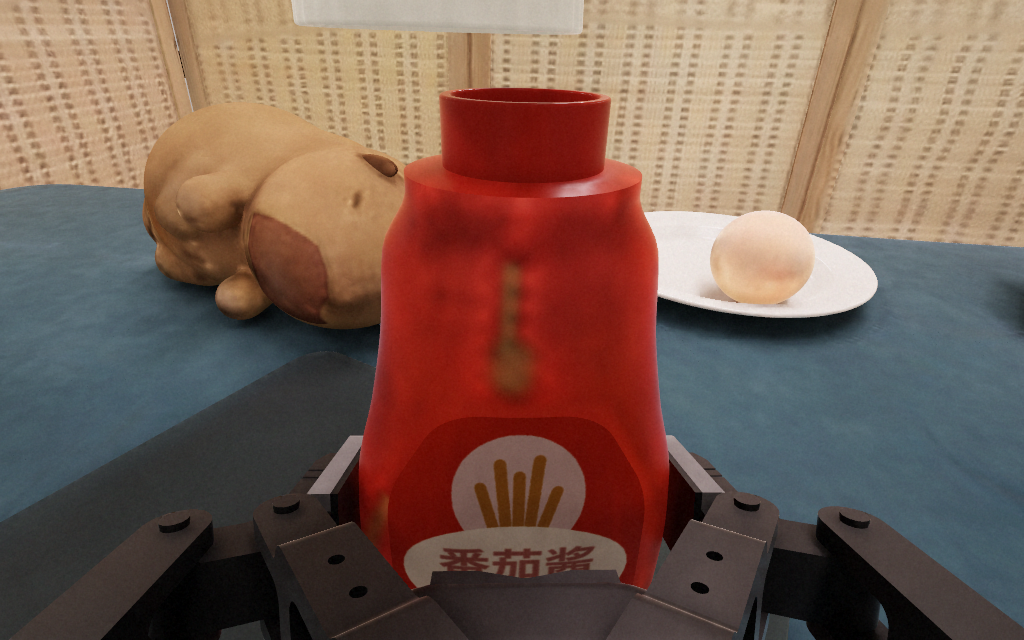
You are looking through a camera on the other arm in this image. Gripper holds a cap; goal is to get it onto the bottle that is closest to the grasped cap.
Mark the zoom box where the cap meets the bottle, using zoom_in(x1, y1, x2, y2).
zoom_in(90, 0, 720, 630)
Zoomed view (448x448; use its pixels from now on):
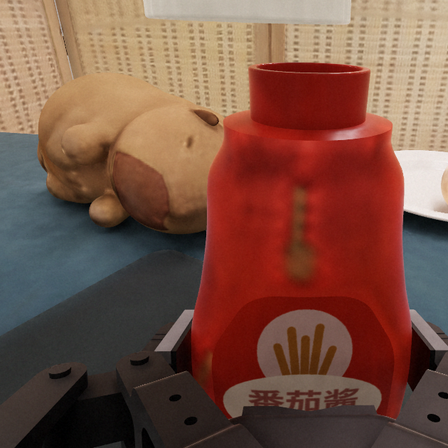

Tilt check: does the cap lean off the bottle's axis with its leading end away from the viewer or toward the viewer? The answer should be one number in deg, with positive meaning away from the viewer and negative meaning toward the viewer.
0

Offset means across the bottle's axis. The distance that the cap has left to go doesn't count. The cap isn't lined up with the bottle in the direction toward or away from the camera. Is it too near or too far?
Too near

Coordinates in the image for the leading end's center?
(251, 21)

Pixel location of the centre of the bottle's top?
(309, 66)

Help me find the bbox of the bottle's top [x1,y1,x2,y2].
[247, 61, 371, 73]

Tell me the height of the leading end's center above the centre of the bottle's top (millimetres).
9.2

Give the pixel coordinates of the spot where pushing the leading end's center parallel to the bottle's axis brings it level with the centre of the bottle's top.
(252, 72)

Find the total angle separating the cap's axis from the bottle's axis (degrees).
0
